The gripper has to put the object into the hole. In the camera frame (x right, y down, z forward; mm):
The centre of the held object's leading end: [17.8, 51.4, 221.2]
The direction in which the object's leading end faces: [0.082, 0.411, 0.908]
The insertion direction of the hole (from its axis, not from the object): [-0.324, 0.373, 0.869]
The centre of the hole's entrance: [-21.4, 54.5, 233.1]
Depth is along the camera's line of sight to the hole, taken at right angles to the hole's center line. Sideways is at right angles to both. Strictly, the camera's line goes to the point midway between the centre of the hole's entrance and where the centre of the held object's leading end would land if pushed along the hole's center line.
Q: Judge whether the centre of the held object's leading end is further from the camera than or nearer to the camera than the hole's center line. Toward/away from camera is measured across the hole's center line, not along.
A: further
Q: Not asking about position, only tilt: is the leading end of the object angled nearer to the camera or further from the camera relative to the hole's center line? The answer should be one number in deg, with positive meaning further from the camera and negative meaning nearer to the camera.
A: +20
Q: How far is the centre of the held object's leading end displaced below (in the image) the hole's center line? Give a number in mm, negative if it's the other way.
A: +17.9
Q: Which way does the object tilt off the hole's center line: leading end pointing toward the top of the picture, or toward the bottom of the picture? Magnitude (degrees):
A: down, 12°
